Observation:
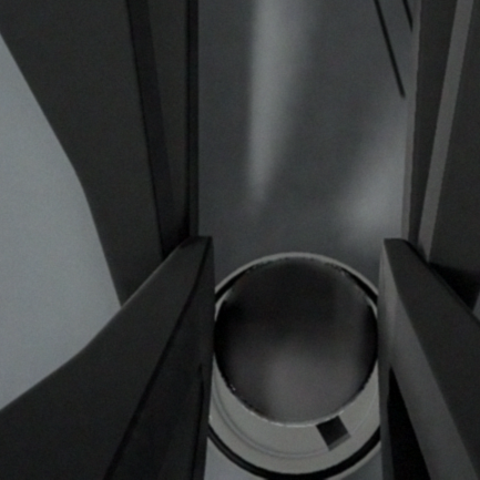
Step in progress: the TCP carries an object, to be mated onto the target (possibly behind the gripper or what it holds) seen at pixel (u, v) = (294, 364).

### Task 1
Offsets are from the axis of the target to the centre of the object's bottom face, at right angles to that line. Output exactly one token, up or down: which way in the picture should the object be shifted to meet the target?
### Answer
down
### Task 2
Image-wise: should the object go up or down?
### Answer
Down
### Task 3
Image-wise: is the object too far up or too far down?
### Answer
Too far up
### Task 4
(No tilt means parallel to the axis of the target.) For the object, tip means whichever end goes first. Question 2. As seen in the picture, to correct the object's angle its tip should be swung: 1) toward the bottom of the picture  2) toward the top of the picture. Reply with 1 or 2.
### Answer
2
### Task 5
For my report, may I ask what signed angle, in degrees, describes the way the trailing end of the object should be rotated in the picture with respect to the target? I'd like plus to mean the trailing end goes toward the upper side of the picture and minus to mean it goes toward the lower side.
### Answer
-5°
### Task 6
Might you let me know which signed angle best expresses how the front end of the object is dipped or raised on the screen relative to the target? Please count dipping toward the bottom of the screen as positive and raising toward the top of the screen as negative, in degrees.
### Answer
+5°
